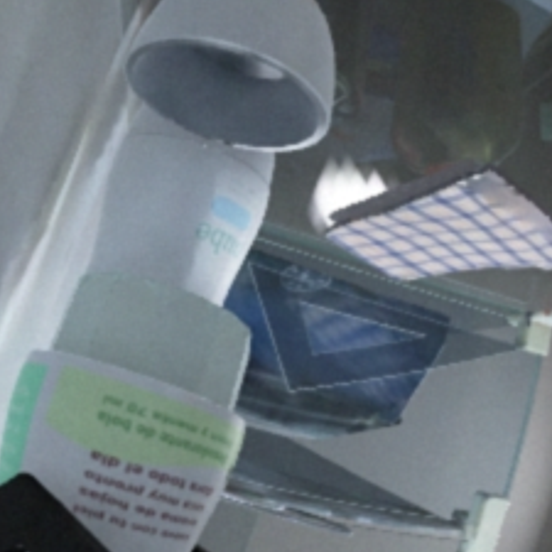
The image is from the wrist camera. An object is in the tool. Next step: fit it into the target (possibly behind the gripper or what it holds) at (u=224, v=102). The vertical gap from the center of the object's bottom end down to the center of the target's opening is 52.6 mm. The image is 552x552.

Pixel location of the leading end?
(162, 313)
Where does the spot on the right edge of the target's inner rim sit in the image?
(315, 132)
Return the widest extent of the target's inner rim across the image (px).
193
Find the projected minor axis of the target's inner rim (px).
87
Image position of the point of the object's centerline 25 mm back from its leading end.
(130, 407)
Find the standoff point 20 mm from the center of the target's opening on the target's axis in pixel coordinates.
(200, 174)
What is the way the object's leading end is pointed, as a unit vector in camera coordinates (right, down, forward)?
[0.30, -0.82, 0.50]
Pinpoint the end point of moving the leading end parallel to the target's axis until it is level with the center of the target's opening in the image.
(223, 129)
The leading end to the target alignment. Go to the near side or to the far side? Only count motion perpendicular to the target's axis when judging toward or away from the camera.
Near side
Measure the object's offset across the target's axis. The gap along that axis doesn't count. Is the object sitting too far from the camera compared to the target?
Yes
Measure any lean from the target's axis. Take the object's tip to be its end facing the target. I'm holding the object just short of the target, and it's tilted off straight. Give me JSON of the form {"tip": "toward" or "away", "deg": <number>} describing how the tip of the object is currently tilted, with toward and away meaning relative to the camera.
{"tip": "away", "deg": 12}
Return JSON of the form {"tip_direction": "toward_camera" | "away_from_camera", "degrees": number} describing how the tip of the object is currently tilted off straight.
{"tip_direction": "away_from_camera", "degrees": 12}
